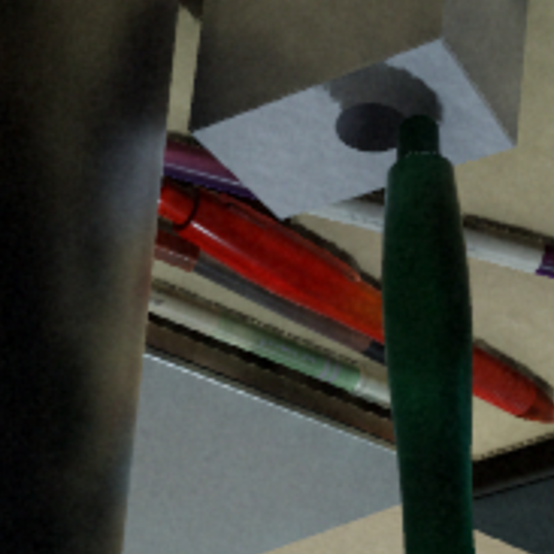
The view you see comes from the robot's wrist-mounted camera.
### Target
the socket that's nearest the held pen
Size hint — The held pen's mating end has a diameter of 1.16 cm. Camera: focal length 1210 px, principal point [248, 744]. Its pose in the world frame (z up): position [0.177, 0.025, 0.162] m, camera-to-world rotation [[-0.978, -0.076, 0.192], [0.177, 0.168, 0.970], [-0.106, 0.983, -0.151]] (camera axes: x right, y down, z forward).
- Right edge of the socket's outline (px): [409, 130]
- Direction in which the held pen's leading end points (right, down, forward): [-0.01, -0.97, 0.24]
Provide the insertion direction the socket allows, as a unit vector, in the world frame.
[0.00, 0.00, -1.00]
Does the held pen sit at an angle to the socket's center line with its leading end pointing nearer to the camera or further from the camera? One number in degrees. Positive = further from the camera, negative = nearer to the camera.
+5
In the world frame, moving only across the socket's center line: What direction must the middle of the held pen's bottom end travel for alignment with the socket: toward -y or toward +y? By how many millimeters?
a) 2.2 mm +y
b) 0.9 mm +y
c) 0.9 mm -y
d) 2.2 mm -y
a
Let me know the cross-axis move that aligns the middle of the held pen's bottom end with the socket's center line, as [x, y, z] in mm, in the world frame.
[7.7, 2.2, 0.0]
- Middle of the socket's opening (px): [372, 128]
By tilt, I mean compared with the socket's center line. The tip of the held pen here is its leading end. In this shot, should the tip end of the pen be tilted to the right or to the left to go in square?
It should be tilted to the right.
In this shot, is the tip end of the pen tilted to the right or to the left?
It's tilted to the left.
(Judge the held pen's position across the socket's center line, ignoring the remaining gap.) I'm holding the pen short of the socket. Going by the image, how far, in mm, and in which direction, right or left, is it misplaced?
7.4 mm, right
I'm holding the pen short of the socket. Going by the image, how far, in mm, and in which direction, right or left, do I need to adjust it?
7.4 mm, left
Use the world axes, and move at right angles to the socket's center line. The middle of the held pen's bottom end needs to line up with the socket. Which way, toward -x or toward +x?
+x
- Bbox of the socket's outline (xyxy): [334, 103, 409, 152]
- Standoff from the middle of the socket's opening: 1.3 mm
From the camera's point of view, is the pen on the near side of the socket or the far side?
The near side.
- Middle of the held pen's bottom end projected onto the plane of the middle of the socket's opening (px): [418, 118]
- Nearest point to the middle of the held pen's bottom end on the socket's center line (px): [371, 135]
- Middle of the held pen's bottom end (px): [417, 125]
